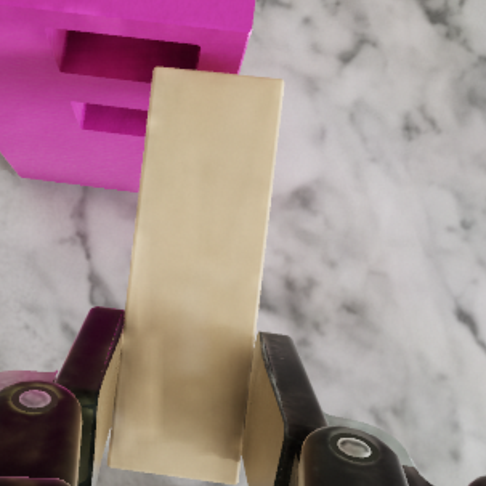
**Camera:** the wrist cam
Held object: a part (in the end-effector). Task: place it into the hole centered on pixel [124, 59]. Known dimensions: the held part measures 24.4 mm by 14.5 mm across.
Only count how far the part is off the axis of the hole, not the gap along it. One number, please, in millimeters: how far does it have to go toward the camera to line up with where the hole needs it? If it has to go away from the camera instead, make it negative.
-3 mm

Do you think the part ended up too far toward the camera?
Yes

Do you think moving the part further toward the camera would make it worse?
Yes

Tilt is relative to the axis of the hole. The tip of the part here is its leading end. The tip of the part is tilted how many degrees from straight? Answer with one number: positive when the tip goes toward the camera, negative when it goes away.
+9°

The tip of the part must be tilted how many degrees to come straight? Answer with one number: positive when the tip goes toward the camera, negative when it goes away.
-9°

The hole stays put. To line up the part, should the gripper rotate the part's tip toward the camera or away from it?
Rotate the tip 9° away from the camera.

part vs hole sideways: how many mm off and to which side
19 mm, right

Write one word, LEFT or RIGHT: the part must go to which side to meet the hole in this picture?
LEFT

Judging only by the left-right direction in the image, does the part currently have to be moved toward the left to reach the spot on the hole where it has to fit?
Yes
